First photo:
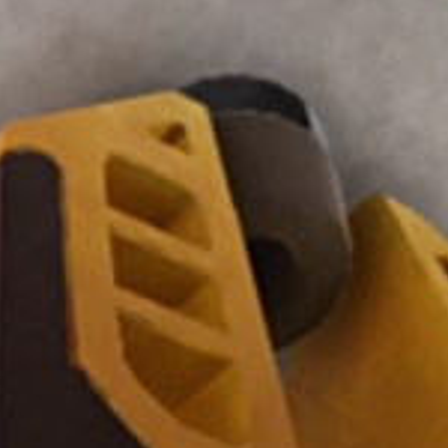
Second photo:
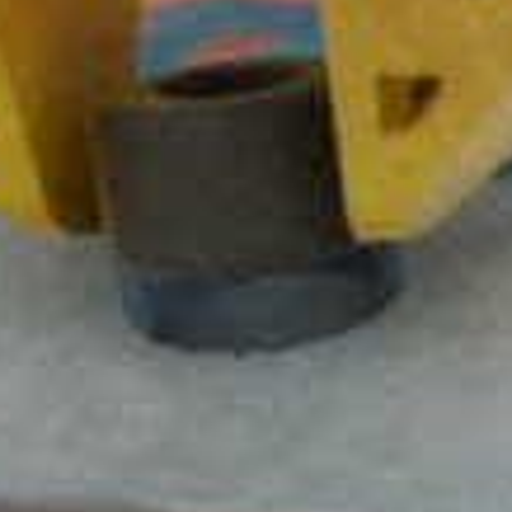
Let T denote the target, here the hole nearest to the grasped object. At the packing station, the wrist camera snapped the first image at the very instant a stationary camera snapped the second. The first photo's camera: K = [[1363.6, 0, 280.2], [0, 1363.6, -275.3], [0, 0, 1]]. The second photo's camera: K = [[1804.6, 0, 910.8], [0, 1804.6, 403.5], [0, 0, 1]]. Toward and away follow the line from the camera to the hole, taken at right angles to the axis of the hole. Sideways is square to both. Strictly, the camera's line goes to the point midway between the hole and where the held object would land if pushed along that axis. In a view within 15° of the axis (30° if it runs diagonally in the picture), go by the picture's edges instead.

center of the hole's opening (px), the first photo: (224,180)
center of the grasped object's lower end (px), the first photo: (228,195)
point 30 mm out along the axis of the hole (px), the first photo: (286,316)
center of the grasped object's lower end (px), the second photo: (263,234)
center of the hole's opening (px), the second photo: (266,272)
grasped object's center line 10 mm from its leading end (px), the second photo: (238,125)
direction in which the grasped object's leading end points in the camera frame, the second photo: [0.08, 0.92, 0.38]
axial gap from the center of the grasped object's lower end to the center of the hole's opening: 3.8 mm
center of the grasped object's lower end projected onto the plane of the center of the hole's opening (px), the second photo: (270,271)
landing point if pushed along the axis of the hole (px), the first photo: (221,181)

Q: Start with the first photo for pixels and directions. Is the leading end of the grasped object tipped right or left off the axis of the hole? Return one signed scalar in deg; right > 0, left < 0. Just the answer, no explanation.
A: 7

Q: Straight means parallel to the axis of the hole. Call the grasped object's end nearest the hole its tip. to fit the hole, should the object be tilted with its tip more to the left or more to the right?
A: left

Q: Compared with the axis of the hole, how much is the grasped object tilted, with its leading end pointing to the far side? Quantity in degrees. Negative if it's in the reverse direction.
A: -13
